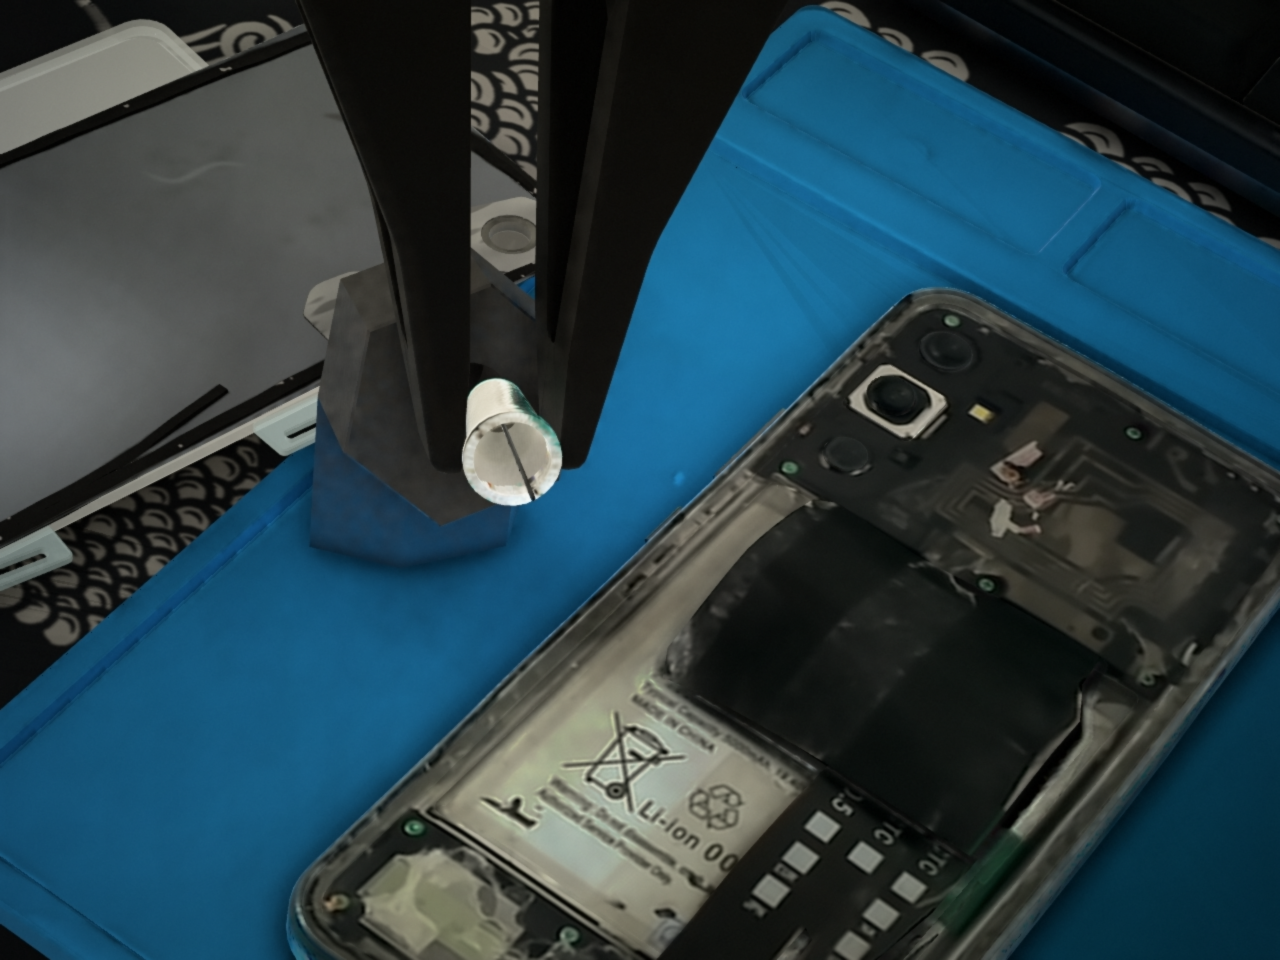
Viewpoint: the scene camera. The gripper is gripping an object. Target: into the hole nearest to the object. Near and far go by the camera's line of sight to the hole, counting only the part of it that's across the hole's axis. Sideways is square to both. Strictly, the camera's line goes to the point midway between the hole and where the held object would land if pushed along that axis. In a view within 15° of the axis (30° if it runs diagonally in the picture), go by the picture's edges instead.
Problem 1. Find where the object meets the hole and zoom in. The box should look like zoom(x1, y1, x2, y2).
zoom(300, 210, 680, 590)
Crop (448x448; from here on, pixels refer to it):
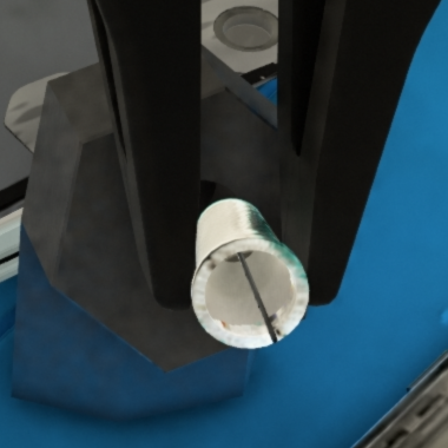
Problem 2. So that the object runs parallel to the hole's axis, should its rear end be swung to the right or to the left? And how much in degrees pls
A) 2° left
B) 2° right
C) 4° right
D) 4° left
C
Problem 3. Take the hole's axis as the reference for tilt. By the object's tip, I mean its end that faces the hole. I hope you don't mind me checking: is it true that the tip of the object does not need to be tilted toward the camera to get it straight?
No
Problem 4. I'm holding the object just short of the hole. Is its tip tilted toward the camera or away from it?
Away from the camera.
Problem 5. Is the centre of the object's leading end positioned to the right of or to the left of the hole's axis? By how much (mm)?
Right, 3.4 mm
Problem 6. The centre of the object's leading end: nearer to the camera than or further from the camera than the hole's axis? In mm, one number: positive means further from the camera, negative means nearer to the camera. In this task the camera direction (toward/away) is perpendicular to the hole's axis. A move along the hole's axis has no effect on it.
-5.1
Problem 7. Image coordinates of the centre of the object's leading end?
(230, 230)
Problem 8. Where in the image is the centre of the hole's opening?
(195, 233)
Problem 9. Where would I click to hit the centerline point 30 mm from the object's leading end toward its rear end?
(261, 321)
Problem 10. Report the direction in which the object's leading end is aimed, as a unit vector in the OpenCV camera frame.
[-0.15, -0.32, 0.93]
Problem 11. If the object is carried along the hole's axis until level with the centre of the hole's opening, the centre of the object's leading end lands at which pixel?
(198, 181)
